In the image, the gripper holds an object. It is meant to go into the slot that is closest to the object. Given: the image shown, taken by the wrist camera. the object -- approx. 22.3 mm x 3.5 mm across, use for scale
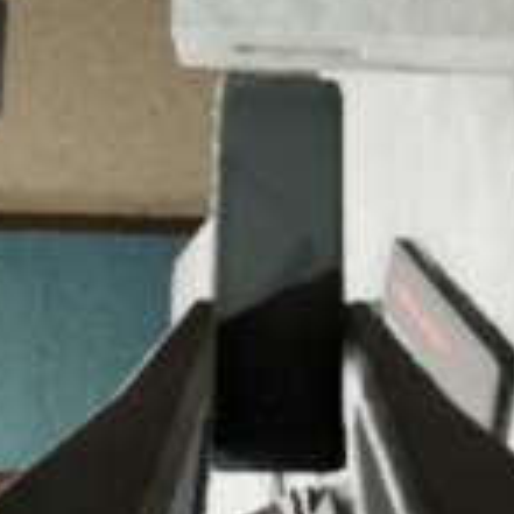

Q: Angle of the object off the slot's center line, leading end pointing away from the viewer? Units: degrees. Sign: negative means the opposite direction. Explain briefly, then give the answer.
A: If it were straight, the object would be seen about 78° from end-on
It's seen about 68° from end-on
Its back end leans 78 - 68 = 10° toward the viewer, so its leading end points away from the viewer
Final answer: 10
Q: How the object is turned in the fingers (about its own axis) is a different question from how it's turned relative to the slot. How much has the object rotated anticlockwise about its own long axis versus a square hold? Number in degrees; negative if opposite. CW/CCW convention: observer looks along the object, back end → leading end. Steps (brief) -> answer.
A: Across its leading end, its midline runs from (219, 74) to (339, 80)
Square in the fingers, that would run from (219, 76) to (340, 78)
So it's rolled about 6° clockwise
Final answer: -6
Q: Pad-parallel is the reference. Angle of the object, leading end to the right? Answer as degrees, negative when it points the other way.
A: 0
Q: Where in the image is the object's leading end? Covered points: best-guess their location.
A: (279, 77)
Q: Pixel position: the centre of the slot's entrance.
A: (300, 51)
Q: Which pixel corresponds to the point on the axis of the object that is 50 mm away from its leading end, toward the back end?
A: (275, 368)
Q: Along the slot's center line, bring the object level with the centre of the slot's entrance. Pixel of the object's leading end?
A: (280, 54)
